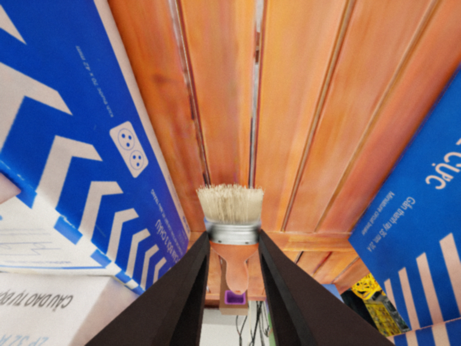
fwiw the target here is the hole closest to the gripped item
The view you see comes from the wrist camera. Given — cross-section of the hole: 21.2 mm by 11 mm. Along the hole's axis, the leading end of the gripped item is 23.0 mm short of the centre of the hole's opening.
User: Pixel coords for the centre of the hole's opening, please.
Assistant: (235, 297)
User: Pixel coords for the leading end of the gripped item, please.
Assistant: (238, 291)
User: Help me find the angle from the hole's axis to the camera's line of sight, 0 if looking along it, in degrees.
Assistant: 13°
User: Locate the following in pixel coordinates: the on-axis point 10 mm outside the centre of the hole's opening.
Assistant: (234, 294)
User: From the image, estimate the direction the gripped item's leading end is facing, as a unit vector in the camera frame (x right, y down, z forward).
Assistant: [0.06, 0.81, 0.58]
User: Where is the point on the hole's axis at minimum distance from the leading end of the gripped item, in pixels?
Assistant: (234, 291)
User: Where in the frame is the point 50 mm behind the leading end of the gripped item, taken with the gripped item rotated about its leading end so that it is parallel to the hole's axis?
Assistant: (237, 274)
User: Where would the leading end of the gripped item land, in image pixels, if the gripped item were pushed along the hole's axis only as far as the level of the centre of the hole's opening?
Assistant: (239, 296)
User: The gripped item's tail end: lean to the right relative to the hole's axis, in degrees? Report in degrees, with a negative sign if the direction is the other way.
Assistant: 0
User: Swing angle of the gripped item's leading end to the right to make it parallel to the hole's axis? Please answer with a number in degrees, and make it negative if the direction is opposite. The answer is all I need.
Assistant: 0
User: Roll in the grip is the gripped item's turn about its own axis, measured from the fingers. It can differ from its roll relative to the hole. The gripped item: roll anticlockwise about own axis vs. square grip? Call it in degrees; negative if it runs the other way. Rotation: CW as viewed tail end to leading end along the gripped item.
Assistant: -5
